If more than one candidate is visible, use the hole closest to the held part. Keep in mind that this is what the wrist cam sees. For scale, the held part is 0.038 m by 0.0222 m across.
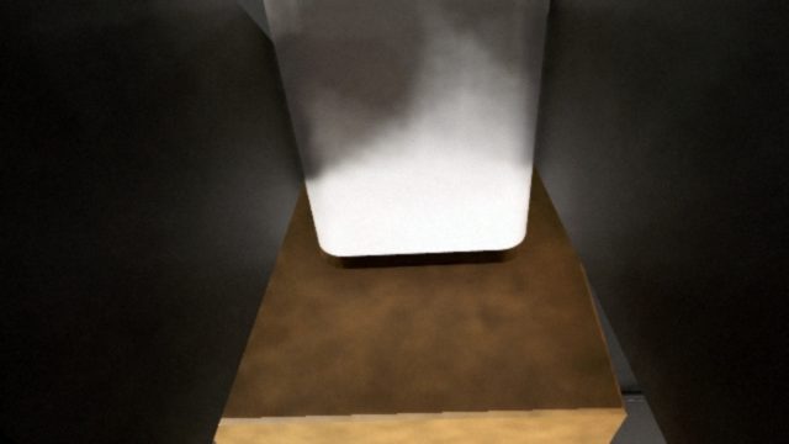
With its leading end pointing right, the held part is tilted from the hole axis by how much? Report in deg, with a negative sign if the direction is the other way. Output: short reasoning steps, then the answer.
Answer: Leading end at (420, 214)
30 mm back along its center line: (411, 65)
If it were straight, that would be at (414, 78)
The difference has a component of 3.1 px left
At about 6.52 px/mm, that's 3.1 / 6.52 = 0.5 mm
Its back end leans asin(0.5 / 30) = 1° that way, so its leading end points right
=> 1

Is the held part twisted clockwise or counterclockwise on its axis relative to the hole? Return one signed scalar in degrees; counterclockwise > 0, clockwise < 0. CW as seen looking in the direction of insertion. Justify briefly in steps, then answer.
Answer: Across its leading end, its midline runs from (323, 218) to (520, 209)
Matched to the hole, that would run from (322, 219) to (520, 208)
So it's rolled about 1° clockwise
=> -1

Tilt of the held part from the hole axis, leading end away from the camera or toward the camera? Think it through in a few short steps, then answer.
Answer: If it were straight, the held part would be seen about 43° from end-on
It's seen about 51° from end-on
Its back end leans 51 - 43 = 8° away from the camera, so its leading end points toward the camera
=> Toward

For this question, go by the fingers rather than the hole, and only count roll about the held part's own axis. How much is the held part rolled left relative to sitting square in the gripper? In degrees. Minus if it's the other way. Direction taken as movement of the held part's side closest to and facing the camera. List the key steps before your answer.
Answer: Across its leading end, its midline runs from (323, 218) to (520, 209)
Square in the fingers, that would run from (322, 219) to (520, 208)
So it's rolled about 1° left
=> 1

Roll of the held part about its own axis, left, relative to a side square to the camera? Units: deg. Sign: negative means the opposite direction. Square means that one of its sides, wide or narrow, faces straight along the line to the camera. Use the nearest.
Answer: 1

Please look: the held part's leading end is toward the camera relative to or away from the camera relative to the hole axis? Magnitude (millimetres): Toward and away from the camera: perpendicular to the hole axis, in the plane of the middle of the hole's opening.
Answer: 2.7 mm toward

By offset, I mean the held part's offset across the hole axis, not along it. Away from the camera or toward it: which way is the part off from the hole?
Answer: toward

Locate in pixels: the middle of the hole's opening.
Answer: (420, 219)

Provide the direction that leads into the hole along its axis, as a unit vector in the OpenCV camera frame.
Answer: [0.06, 0.67, 0.74]

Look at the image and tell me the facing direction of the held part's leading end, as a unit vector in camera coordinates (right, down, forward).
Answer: [0.08, 0.76, 0.64]

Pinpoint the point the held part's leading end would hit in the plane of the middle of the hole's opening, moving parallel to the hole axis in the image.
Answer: (421, 229)
